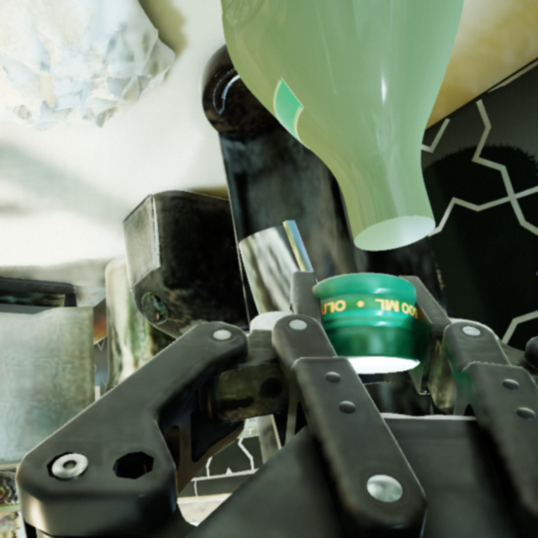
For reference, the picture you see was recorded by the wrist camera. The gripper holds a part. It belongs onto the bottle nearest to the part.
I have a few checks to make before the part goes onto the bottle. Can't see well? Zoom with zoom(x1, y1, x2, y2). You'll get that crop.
zoom(190, 150, 490, 450)
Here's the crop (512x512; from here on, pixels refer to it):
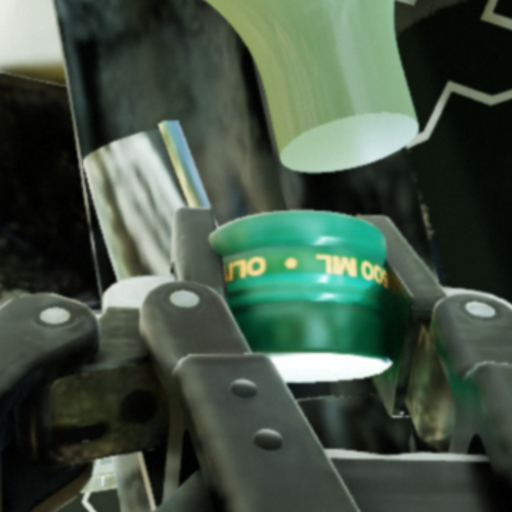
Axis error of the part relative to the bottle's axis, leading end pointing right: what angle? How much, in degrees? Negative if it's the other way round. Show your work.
Leading end at (294, 237)
20 mm back along its center line: (298, 349)
If it were straight, that would be at (318, 348)
The difference has a component of 19.7 px left
At about 5.97 px/mm, that's 19.7 / 5.97 = 3.3 mm
Its tail end leans asin(3.3 / 20) = 9° that way, so its leading end points right
Answer: +9
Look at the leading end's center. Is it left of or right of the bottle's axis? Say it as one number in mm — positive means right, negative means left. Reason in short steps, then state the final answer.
Leading end at (294, 237), bottle at (348, 144)
Gap along the axis ≈ 15.7 mm
Pushed straight on, it lands at (276, 156)
Its miss has a component of 72.8 px left
Scale that way ≈ 5.58 px/mm
Offset = 72.8 / 5.58 = 13.0 mm
Answer: -13.0
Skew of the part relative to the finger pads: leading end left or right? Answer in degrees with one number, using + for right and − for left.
0
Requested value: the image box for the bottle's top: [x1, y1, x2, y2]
[279, 112, 418, 172]
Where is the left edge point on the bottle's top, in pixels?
(279, 160)
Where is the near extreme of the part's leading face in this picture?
(284, 208)
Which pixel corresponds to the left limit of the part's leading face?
(207, 242)
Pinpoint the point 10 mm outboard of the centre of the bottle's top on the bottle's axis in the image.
(361, 195)
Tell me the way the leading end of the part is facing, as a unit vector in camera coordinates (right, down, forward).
[0.03, -0.94, 0.35]
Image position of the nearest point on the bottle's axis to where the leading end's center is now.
(368, 225)
